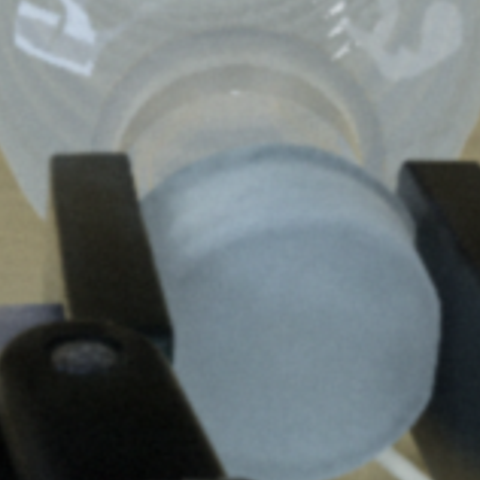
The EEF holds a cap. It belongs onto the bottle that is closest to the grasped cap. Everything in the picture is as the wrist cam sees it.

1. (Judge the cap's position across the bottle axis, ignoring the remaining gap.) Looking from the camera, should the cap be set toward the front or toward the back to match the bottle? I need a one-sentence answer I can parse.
It should be set toward the back.

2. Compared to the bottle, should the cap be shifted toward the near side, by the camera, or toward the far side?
Toward the far side, 1.9 mm.

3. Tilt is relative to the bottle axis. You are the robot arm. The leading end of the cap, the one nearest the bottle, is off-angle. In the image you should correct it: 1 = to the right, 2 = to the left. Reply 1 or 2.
1

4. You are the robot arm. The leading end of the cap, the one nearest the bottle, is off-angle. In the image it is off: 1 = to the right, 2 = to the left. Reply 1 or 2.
2

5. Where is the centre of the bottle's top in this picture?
x=239, y=210

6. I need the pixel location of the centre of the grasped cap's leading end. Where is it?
x=262, y=290

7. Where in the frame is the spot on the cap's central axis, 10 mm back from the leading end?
x=283, y=346

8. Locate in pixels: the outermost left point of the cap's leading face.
x=101, y=310

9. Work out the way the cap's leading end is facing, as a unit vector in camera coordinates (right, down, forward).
[0.00, -0.38, 0.93]

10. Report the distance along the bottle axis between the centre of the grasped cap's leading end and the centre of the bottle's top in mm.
20.6 mm

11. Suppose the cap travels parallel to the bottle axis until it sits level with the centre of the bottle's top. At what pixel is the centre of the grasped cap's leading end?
x=253, y=191

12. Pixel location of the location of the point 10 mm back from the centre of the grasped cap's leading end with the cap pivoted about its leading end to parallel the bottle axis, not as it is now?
x=268, y=347

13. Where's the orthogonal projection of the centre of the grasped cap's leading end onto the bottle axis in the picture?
x=247, y=310
